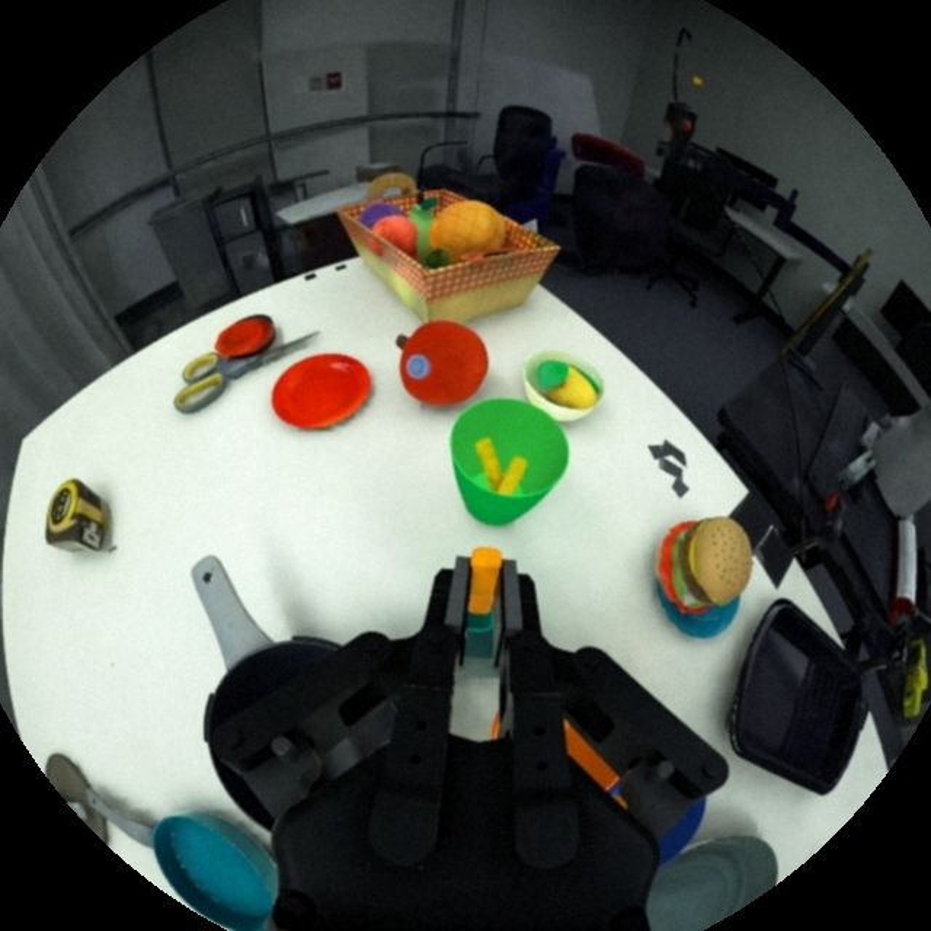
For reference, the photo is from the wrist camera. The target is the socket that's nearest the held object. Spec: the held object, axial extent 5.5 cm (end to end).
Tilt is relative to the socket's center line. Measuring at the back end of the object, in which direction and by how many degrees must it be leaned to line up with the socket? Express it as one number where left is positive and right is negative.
+3°
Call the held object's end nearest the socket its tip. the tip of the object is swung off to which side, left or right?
left
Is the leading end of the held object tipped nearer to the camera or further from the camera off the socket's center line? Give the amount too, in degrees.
Further, 9°
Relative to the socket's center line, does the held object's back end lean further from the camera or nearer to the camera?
Nearer
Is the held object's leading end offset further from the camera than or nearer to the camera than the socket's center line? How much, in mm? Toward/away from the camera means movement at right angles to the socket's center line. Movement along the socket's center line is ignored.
Nearer, 2.8 mm
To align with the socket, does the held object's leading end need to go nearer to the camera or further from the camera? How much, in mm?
Further, 2.8 mm
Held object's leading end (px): (479, 605)
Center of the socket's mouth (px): (477, 618)
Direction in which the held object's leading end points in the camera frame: [-0.02, 0.66, 0.75]
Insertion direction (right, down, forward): [0.04, 0.77, 0.64]
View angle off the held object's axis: 19°
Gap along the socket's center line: 19.8 mm
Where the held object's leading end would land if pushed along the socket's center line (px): (479, 622)
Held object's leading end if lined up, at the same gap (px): (476, 601)
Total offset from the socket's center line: 3.1 mm
